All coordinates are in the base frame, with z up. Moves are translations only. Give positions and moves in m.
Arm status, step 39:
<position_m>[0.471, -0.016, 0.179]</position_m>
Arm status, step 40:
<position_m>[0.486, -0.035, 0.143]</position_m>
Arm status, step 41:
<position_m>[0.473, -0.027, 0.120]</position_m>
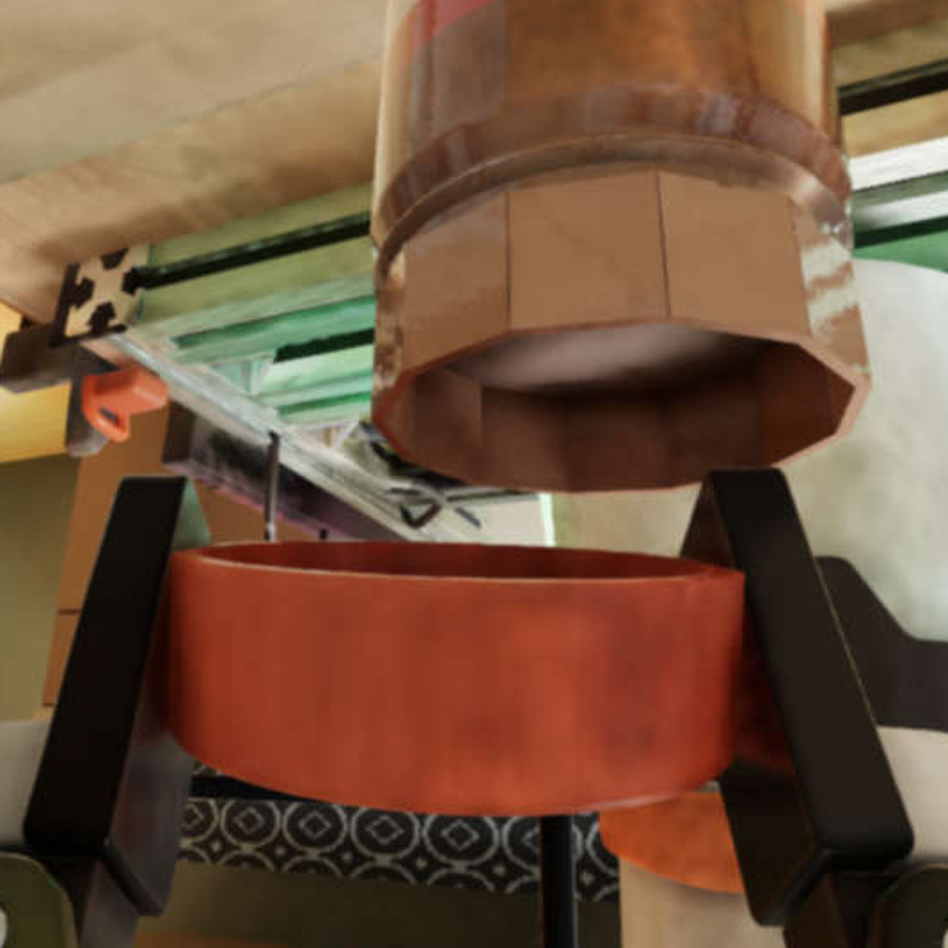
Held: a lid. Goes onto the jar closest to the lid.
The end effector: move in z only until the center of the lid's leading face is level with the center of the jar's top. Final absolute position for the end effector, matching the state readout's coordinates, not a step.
[0.473, -0.027, 0.106]
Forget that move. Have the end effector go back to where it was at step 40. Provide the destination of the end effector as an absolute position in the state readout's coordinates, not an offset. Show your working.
Now at [0.473, -0.027, 0.120]
Move by [0.013, -0.008, 0.023]
x: 0.473 + 0.013 = 0.486
y: -0.027 - 0.008 = -0.035
z: 0.120 + 0.023 = 0.143
=> [0.486, -0.035, 0.143]
